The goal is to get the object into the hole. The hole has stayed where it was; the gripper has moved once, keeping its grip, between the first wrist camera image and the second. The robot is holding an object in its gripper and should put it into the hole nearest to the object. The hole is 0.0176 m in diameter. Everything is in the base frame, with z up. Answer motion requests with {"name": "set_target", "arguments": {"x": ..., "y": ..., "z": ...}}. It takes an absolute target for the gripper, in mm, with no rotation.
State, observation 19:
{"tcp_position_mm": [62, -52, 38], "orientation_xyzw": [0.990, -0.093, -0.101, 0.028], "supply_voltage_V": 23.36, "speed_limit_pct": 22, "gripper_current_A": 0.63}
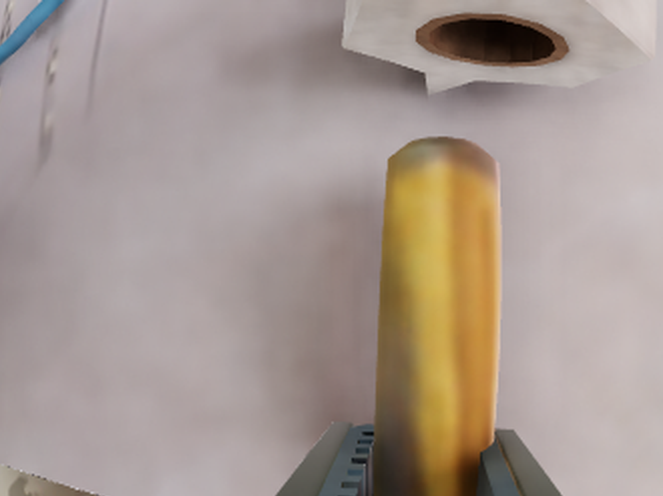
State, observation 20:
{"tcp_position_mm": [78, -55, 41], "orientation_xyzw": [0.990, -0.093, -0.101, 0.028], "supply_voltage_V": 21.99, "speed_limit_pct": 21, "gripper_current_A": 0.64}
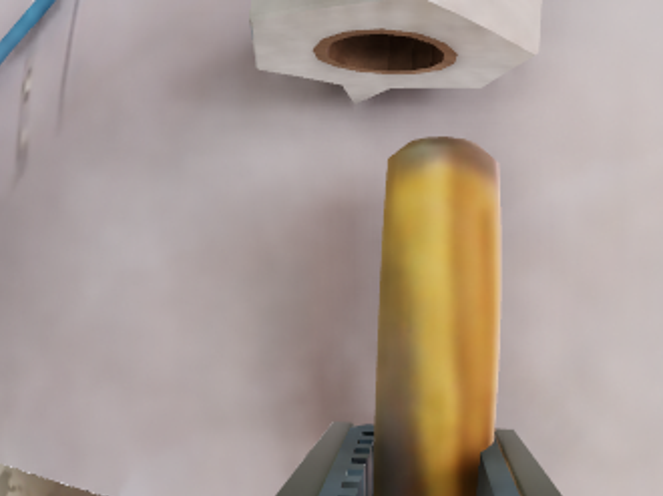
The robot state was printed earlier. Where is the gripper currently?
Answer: [78, -55, 41]

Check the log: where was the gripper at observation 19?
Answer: [62, -52, 38]

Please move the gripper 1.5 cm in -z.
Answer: {"name": "set_target", "arguments": {"x": 78, "y": -55, "z": 26}}
